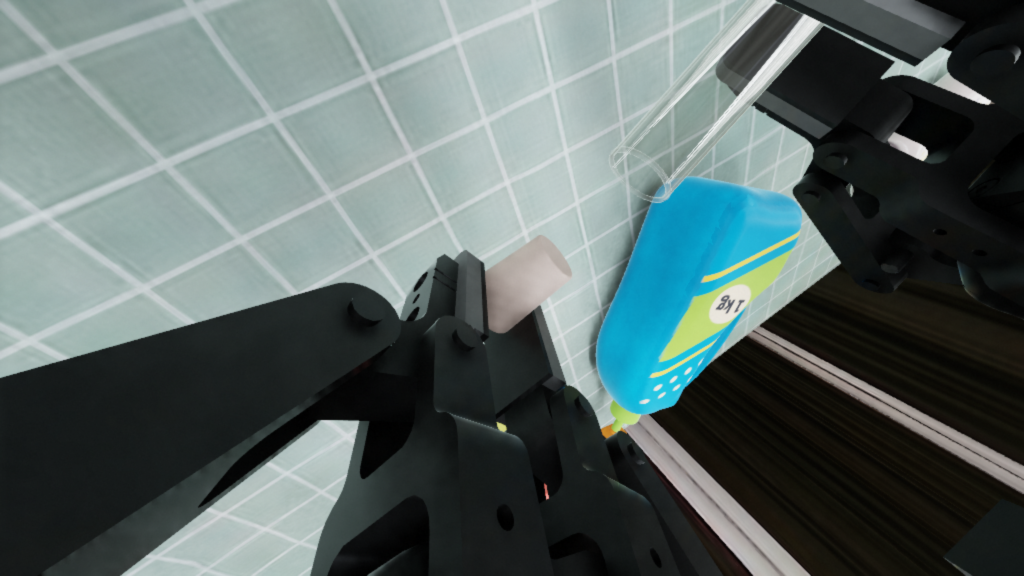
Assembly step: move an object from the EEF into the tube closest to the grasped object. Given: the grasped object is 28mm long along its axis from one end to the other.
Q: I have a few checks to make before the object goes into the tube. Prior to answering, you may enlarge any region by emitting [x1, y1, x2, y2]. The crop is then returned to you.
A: [490, 110, 740, 360]
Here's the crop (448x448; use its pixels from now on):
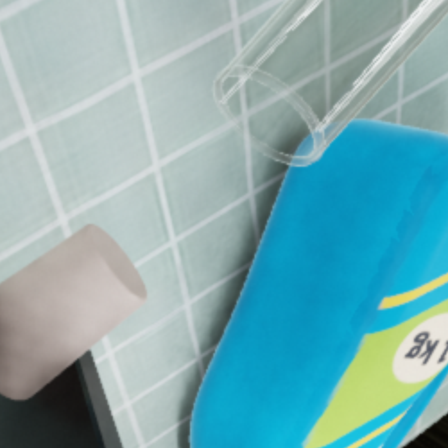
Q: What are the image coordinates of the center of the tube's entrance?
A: (263, 121)
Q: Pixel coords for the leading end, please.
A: (119, 261)
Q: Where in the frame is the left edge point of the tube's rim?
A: (220, 84)
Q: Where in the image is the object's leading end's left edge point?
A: (89, 221)
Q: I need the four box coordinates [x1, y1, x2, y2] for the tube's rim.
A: [218, 77, 312, 160]
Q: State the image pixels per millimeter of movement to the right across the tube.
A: 6.7
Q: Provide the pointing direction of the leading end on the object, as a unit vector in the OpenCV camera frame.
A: [0.74, -0.55, -0.39]
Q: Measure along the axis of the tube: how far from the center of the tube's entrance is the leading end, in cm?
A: 2.92 cm
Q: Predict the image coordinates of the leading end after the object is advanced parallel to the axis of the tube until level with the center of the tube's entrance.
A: (245, 120)
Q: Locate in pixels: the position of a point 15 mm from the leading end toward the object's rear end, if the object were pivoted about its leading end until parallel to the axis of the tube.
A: (56, 331)
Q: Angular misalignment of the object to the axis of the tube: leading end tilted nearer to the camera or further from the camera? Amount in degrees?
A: 20° nearer
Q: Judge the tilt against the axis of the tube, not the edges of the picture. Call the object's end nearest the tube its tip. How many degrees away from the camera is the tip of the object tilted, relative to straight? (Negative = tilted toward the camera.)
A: -20°
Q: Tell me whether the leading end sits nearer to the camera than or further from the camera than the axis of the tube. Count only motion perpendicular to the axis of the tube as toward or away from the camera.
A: Further
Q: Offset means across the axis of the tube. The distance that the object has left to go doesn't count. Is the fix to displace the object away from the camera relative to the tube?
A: No
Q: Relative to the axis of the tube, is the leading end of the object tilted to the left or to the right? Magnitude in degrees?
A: 12° right
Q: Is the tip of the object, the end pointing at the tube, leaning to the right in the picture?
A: Yes
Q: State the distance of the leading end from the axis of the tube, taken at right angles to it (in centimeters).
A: 0.42
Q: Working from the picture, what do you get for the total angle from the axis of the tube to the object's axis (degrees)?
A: 23
